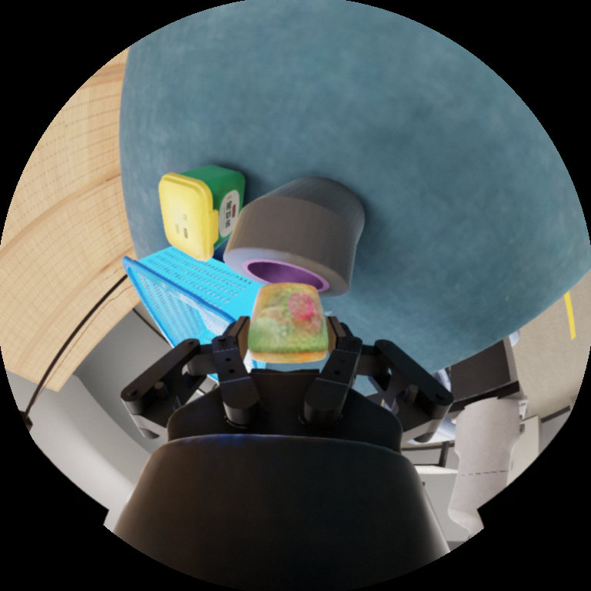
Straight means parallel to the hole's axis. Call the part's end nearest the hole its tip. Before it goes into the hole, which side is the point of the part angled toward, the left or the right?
It's angled toward the left.

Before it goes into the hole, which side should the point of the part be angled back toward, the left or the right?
It should be angled back toward the right.

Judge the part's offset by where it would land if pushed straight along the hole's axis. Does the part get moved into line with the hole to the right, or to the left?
left

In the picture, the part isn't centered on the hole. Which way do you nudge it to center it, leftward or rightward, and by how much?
Leftward, 4.1 mm

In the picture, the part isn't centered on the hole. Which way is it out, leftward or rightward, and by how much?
Rightward, 4.1 mm
